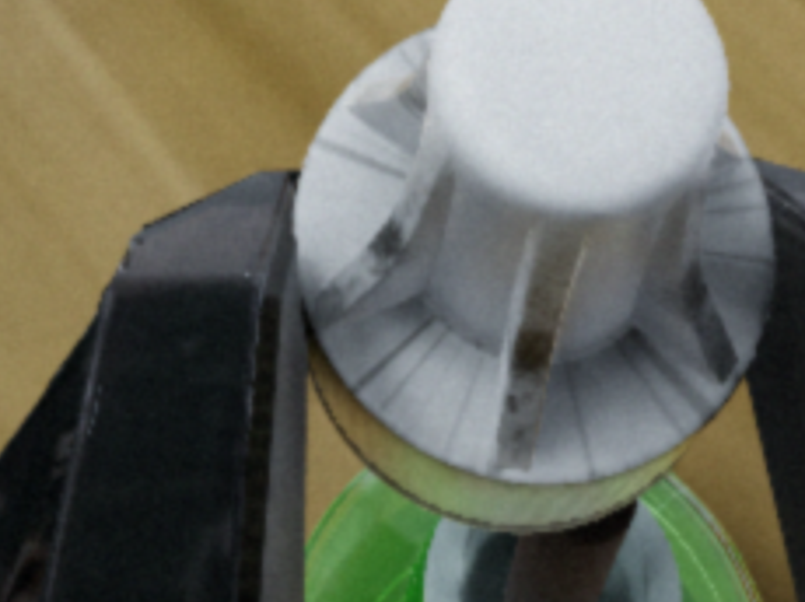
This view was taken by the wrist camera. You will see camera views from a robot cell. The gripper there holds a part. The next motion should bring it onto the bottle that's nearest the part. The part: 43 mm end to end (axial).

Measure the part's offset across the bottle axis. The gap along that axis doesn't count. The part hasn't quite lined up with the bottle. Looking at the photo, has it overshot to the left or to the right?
It has overshot to the left.
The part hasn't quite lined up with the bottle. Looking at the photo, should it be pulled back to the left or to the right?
It should be pulled back to the right.
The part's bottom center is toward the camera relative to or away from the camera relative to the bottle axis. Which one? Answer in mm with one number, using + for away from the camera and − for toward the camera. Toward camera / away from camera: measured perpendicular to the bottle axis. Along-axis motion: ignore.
8.0
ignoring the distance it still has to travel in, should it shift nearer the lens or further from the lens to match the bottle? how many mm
nearer the lens, 8.0 mm
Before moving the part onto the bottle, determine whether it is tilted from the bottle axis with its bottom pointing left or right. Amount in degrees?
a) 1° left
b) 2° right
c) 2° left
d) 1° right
c
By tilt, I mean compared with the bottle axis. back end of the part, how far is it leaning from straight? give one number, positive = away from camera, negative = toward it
-9°
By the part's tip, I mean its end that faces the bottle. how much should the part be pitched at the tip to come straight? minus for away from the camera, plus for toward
+9°
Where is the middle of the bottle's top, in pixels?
x=586, y=487
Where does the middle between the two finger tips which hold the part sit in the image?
x=507, y=195
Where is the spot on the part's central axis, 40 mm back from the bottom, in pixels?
x=575, y=81
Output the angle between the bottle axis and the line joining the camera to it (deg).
19°
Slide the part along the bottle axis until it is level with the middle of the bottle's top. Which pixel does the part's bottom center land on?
x=504, y=341
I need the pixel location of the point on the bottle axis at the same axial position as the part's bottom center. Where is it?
x=598, y=453
